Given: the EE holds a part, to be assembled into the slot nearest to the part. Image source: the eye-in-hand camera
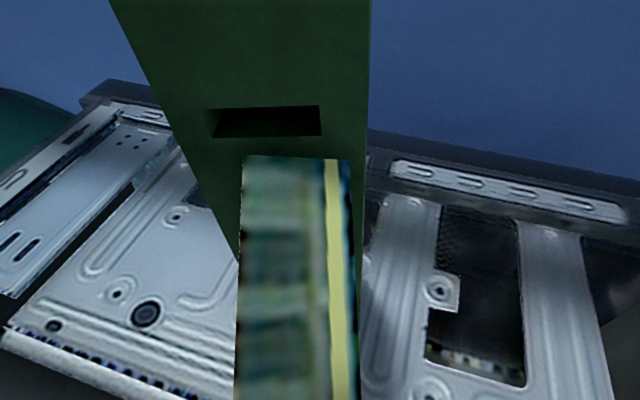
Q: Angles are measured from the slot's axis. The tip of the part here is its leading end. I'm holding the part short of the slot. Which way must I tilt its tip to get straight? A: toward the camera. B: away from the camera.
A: B
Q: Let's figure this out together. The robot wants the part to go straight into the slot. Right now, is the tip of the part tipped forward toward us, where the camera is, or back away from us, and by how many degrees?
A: Forward toward us, 24 degrees.
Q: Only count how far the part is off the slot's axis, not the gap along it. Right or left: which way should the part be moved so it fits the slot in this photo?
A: left
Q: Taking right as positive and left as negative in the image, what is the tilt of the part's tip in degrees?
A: -11°
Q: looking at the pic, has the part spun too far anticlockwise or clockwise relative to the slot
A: clockwise
